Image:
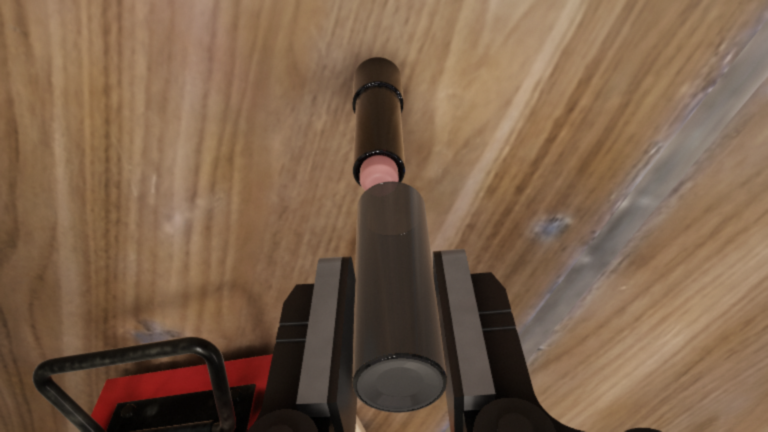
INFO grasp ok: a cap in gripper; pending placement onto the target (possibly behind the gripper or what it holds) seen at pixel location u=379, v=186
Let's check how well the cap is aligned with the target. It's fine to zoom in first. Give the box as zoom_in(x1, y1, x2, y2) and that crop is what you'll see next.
zoom_in(310, 130, 480, 300)
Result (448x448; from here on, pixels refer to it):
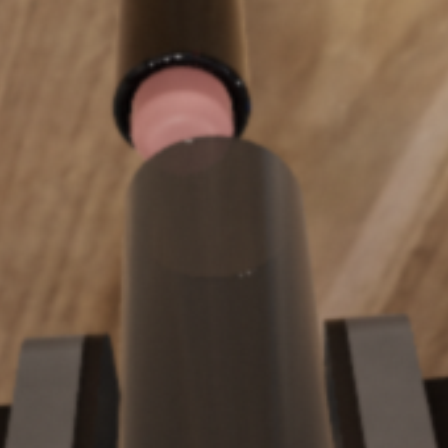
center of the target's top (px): [182, 148]
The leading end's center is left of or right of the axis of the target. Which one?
right
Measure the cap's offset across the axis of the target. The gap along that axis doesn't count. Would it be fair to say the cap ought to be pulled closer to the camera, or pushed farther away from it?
pushed
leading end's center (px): [213, 210]
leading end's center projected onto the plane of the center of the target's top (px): [210, 131]
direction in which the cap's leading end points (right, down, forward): [-0.02, -0.60, 0.80]
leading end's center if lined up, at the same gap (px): [183, 227]
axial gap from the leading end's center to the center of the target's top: 14 mm
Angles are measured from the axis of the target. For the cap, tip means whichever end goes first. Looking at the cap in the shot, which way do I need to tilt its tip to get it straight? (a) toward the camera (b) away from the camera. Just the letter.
a
